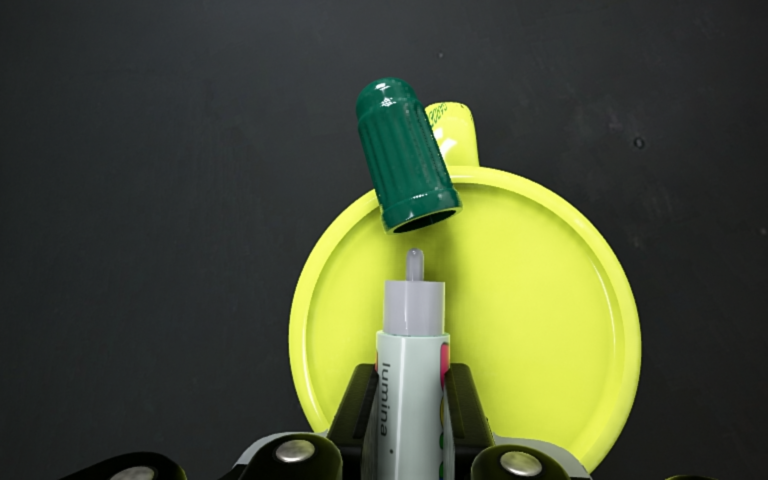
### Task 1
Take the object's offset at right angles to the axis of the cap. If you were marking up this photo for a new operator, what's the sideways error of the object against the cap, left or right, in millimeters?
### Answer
Left, 3.8 mm
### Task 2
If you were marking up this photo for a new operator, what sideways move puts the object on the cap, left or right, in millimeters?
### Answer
Right, 3.8 mm
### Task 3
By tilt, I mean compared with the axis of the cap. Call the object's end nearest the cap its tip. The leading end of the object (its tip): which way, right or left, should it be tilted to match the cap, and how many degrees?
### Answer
Left, 19°
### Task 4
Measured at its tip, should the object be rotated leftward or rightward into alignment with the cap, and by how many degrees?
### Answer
Leftward, 19°
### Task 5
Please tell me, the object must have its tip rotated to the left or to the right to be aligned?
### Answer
To the left.
